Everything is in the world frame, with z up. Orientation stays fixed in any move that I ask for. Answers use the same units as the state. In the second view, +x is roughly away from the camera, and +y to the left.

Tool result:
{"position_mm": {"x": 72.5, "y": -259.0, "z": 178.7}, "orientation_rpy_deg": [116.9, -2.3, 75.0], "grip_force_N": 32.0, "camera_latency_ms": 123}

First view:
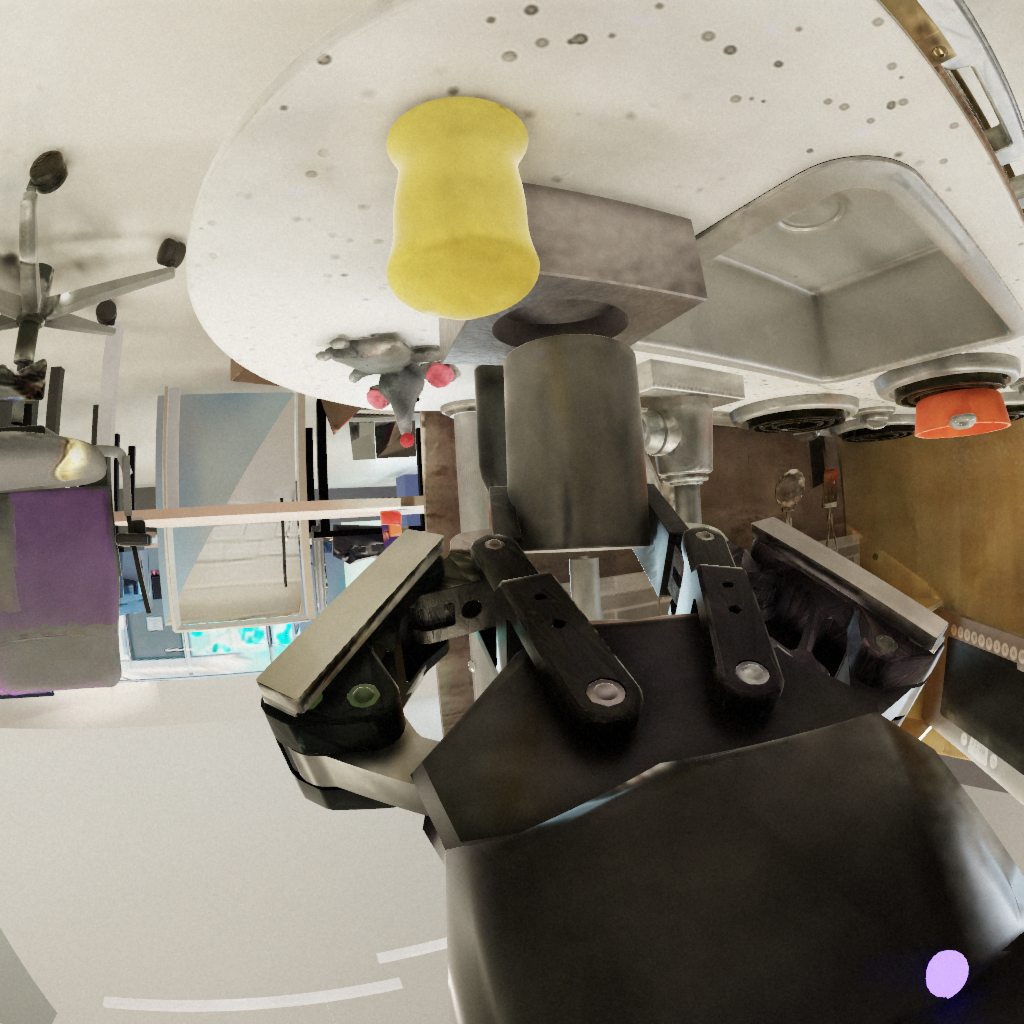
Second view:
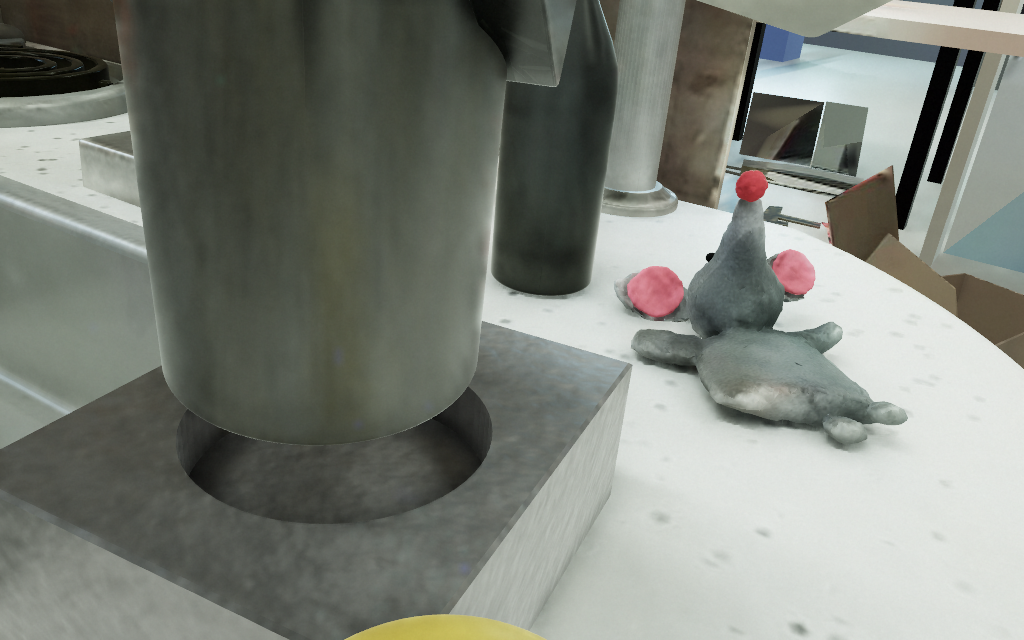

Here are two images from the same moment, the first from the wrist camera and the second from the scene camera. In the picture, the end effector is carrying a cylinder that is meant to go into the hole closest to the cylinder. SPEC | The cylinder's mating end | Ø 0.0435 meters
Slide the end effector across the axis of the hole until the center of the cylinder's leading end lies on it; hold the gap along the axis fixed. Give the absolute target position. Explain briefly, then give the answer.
Now at {"x": 72.5, "y": -259.0, "z": 178.7}
Move by {"x": -0.1, "y": -1.9, "z": 0.0}
x: 72.5 - 0.1 = 72.4
y: -259.0 - 1.9 = -260.9
z: 178.7 + 0.0 = 178.7
Answer: {"x": 72.4, "y": -260.9, "z": 178.7}
